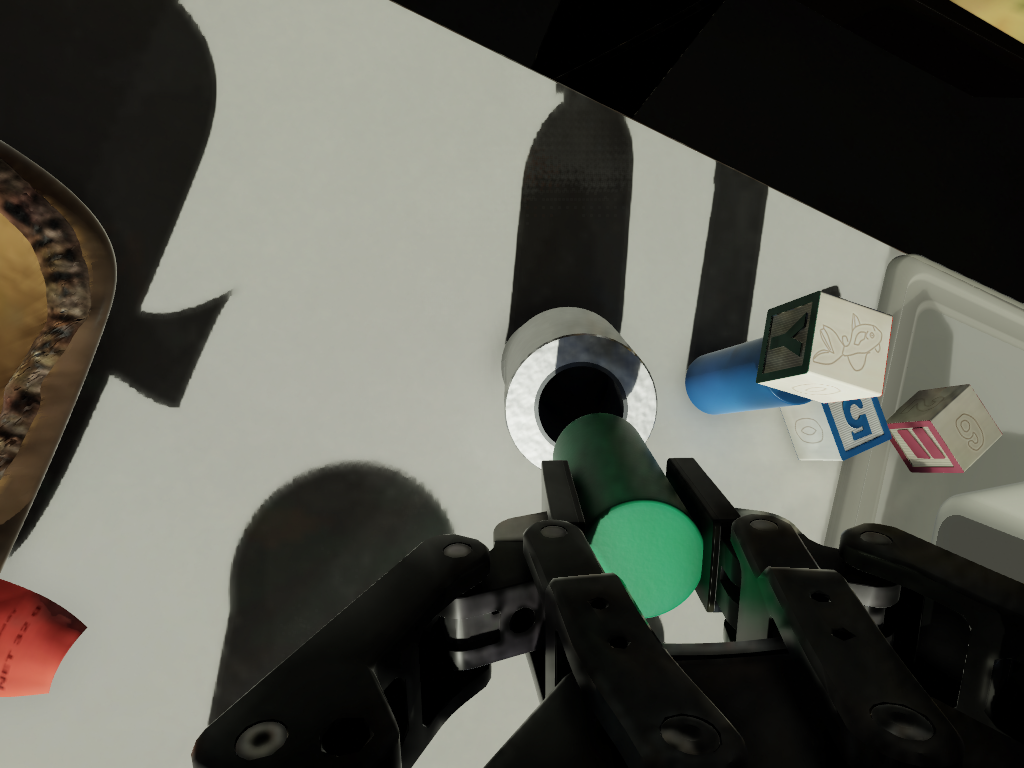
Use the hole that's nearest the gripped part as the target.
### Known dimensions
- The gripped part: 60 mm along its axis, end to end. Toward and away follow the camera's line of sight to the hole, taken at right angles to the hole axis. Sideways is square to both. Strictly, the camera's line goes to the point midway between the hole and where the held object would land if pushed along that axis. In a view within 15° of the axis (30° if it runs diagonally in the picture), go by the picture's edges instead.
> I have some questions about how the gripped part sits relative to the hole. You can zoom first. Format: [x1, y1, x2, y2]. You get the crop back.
[370, 360, 690, 680]
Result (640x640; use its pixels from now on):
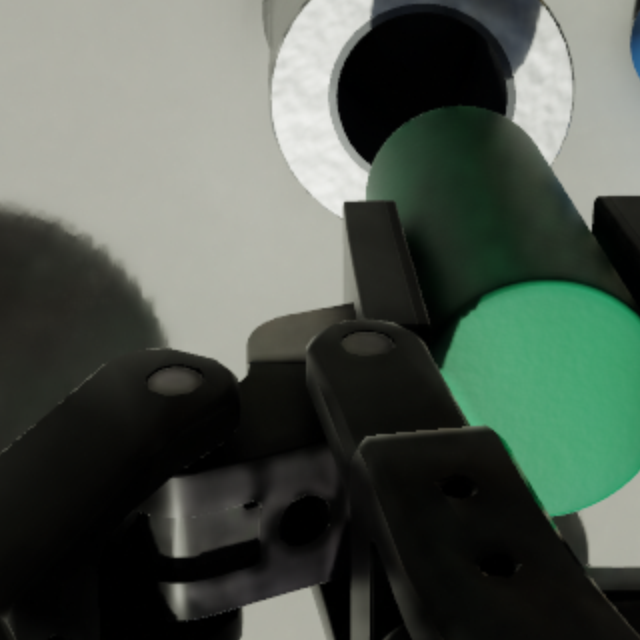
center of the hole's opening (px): (422, 98)
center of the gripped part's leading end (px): (457, 195)
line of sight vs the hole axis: 19°
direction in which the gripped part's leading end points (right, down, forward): [-0.02, -0.25, 0.97]
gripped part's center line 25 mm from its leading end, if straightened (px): (482, 265)
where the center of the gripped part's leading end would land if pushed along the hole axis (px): (436, 135)

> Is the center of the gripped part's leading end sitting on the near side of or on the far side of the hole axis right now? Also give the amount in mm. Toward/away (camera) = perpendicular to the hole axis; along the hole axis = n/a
7 mm to the far side

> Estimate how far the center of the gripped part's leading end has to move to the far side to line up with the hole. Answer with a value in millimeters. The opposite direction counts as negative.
-7

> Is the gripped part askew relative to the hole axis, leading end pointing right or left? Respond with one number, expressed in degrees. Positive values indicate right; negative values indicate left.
-1

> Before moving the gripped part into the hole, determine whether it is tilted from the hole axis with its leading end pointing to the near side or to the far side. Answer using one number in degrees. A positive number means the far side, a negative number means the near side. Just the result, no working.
1

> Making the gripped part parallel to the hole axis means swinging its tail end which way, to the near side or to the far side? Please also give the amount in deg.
1° to the far side

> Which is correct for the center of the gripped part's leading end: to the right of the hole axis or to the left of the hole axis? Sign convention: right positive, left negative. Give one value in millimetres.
0
